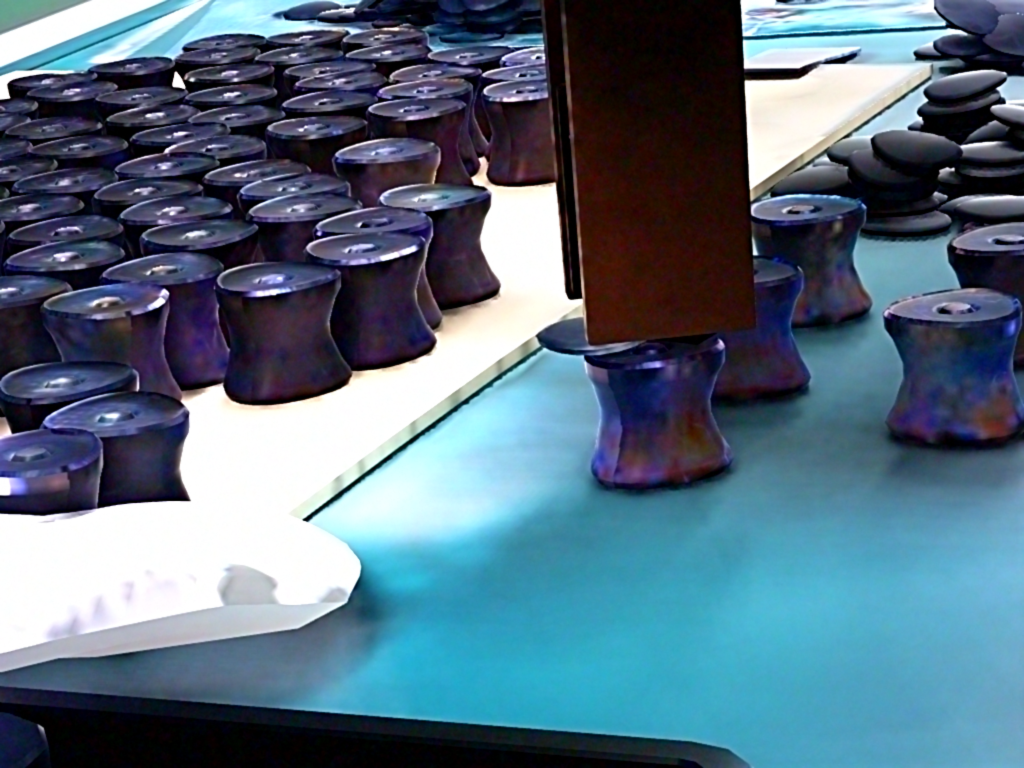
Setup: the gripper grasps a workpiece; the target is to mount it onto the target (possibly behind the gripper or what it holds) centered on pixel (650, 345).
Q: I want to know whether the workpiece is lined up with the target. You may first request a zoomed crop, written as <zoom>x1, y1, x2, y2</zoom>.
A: <zoom>400, 130, 800, 530</zoom>
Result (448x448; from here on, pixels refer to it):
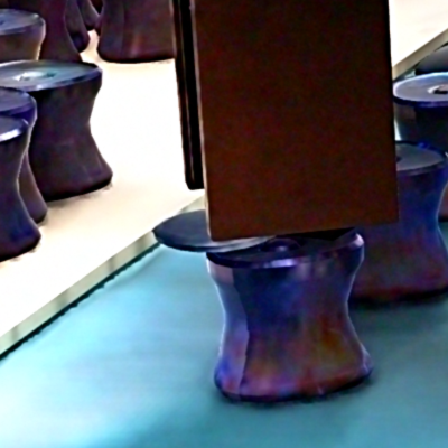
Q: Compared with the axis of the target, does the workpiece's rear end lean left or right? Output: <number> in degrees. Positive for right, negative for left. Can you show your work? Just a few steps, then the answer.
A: Lower end at [221, 233]
10 mm back along its center line: [214, 166]
If it were straight, that would be at [216, 166]
The difference has a component of 2.0 px left
At about 6.91 px/mm, that's 2.0 / 6.91 = 0.3 mm
Its rear end leans asin(0.3 / 10) = 2° that way, so its lower end points right
=> -2
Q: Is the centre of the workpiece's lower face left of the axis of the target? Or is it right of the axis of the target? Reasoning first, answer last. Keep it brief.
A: Lower end at [221, 233], target at [280, 241]
Gap along the axis ≈ 1.9 mm
Pushed straight on, it lands at [222, 245]
Its miss has a component of 57.9 px left
Scale that way ≈ 6.87 px/mm
Offset = 57.9 / 6.87 = 8.4 mm
=> left
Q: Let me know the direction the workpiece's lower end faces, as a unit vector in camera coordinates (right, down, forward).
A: [0.11, 0.96, 0.27]
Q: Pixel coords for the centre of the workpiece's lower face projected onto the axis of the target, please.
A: [279, 228]
